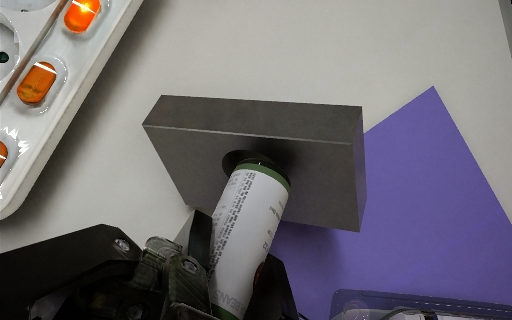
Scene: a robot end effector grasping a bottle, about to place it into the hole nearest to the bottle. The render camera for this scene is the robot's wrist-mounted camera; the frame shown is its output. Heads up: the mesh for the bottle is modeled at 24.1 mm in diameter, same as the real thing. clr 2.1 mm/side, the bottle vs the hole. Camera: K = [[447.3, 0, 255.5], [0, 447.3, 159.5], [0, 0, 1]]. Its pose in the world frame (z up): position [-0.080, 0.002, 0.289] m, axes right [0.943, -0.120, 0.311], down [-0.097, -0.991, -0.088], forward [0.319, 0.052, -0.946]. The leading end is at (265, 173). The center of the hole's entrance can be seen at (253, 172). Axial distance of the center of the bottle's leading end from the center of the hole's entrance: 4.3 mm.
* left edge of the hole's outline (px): (222, 160)
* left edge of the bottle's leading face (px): (238, 162)
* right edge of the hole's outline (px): (284, 185)
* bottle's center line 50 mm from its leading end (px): (215, 290)
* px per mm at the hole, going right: 2.4
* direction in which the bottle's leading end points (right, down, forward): [0.35, -0.79, 0.51]
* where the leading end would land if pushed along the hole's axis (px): (268, 165)
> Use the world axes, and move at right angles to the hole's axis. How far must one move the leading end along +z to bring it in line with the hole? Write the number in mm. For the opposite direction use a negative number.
-8.9
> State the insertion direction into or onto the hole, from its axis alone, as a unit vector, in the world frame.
[0.56, 0.73, -0.40]
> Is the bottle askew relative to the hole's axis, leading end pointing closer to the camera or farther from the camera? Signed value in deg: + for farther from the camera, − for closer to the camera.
-5
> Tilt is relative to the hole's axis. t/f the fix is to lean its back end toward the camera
true
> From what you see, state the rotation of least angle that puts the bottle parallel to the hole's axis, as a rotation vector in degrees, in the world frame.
[-5, 3, -1]
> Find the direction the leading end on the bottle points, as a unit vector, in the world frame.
[0.57, 0.76, -0.31]
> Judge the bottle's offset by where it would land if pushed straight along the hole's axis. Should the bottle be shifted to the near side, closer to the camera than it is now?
No
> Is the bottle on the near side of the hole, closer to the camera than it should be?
Yes
